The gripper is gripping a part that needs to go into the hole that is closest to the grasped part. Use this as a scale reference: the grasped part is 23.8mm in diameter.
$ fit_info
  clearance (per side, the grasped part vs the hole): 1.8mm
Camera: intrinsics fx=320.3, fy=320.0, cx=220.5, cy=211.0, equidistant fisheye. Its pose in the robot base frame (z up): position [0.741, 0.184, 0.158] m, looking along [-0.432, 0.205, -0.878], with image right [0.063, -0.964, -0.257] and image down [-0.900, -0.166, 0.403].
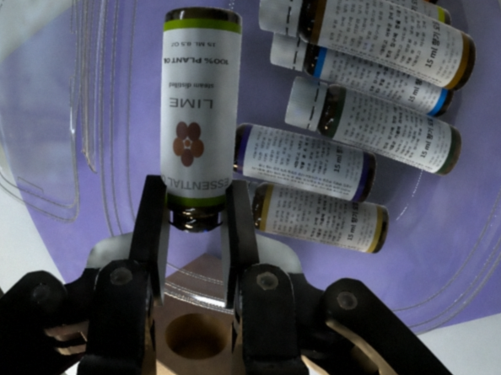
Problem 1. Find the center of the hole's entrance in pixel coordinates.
(196, 334)

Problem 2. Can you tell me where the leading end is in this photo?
(195, 222)

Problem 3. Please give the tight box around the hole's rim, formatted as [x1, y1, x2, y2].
[164, 313, 228, 359]

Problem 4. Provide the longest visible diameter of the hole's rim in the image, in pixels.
64 px

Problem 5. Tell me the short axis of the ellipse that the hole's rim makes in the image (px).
46 px

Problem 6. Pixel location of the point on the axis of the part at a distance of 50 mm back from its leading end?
(200, 75)

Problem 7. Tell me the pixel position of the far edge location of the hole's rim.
(196, 313)

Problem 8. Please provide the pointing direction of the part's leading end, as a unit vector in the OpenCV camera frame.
[-0.05, 0.91, 0.40]

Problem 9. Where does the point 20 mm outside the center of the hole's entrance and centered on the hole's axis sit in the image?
(197, 301)

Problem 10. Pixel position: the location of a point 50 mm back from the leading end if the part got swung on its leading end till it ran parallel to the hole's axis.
(201, 75)

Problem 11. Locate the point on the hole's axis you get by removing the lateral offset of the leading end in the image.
(199, 229)

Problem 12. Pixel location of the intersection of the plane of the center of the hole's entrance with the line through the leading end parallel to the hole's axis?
(193, 326)

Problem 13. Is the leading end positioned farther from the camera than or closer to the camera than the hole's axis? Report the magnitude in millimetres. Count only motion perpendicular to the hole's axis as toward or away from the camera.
Farther, 5.2 mm

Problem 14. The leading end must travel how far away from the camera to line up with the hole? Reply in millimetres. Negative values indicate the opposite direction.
-5.2

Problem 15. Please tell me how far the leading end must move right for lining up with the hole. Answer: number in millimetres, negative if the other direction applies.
1.6

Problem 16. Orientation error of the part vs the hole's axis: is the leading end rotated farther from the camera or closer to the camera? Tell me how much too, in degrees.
Closer, 2°

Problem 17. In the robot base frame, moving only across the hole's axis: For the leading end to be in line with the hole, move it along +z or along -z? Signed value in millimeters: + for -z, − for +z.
-4.5

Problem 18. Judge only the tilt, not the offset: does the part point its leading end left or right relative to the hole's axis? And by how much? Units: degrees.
0°

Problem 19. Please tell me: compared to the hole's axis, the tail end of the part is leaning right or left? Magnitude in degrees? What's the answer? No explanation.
0°

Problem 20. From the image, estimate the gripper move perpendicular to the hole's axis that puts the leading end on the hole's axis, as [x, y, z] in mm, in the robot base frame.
[0.0, -3.1, 4.5]

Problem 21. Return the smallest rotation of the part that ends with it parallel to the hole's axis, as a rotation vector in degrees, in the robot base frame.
[0, -2, -1]

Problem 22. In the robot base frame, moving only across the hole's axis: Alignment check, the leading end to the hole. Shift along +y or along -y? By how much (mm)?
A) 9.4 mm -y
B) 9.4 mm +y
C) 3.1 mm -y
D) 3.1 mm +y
C
